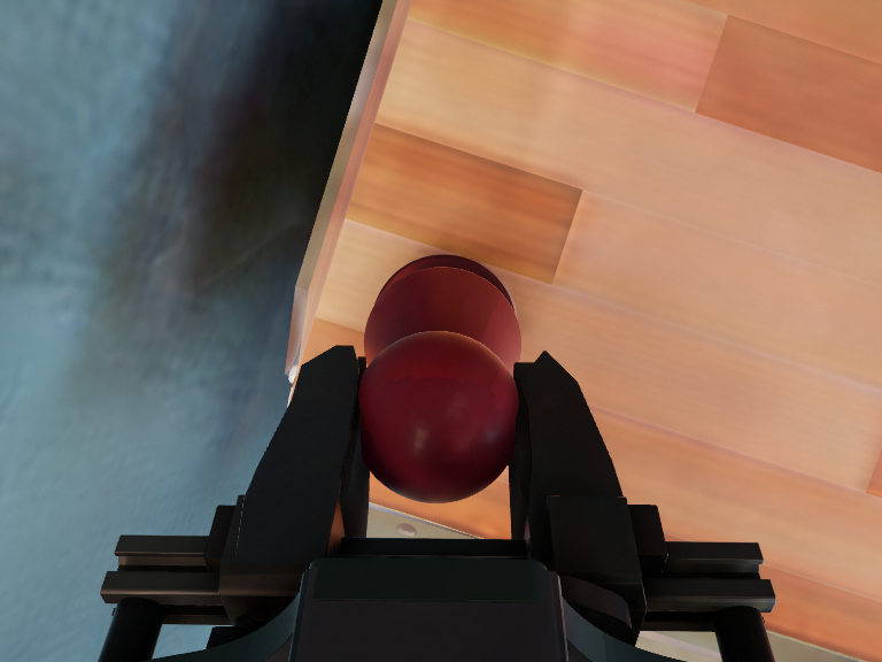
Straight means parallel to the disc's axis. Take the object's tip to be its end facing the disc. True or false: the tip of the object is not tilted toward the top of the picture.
False

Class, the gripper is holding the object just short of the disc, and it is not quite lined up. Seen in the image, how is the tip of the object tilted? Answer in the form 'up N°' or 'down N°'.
up 9°

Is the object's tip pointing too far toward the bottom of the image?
No

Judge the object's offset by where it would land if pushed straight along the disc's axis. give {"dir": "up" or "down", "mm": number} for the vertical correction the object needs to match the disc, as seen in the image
{"dir": "up", "mm": 2.6}

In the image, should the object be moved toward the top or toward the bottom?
Top

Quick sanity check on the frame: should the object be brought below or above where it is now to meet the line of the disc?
Above
